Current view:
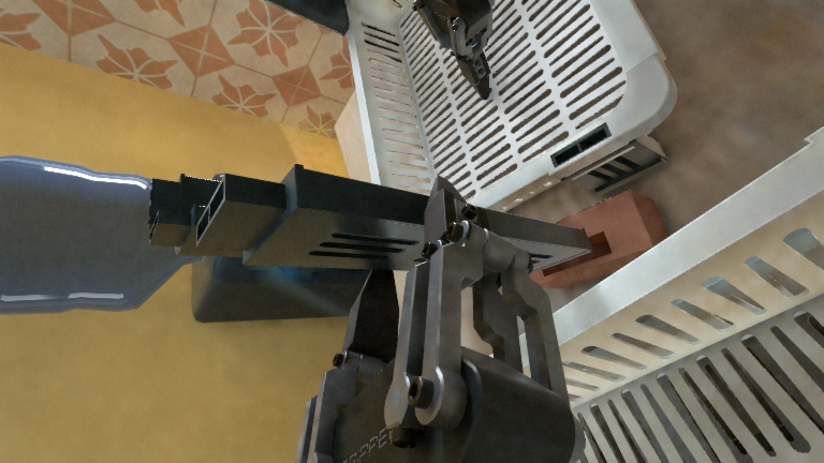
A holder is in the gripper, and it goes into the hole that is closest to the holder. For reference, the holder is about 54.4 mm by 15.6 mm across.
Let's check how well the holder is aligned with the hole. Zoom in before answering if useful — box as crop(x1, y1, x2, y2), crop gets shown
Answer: crop(320, 90, 690, 460)
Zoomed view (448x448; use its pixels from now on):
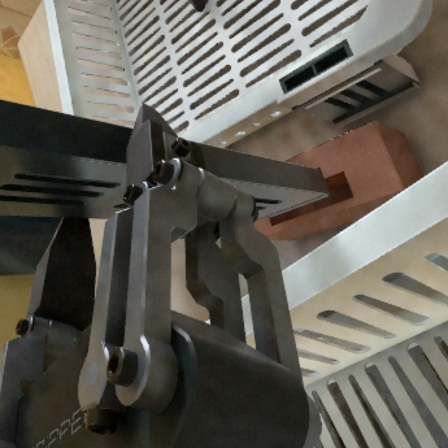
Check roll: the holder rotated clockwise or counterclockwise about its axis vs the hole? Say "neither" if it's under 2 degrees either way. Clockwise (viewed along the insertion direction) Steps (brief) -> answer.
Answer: Across its leading end, its midline runs from (293, 193) to (298, 207)
Matched to the hole, that would run from (293, 193) to (298, 207)
So it's rolled about 0°
Answer: neither
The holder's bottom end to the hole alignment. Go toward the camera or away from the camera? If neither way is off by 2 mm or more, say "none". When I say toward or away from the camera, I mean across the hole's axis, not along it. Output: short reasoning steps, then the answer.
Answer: Leading end at (296, 200), hole at (305, 200)
Gap along the axis ≈ 16.6 mm
Pushed straight in, it lands at (309, 201)
Its miss has a component of 4.5 px toward the camera
Scale that way ≈ 1.55 px/mm
Offset = 4.5 / 1.55 = 2.9 mm
Answer: away
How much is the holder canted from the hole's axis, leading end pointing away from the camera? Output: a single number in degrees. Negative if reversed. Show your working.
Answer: Leading end at (296, 200)
50 mm back along its center line: (248, 194)
If it were straight, that would be at (247, 193)
The difference has a component of 1.2 px toward the camera
At about 1.64 px/mm, that's 1.2 / 1.64 = 0.7 mm
Its rear end leans asin(0.7 / 50) = 1° that way, so its leading end points away from the camera
Answer: +1
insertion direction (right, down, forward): [0.77, 0.11, 0.62]
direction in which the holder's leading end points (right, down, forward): [0.77, 0.10, 0.63]
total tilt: 1 degree
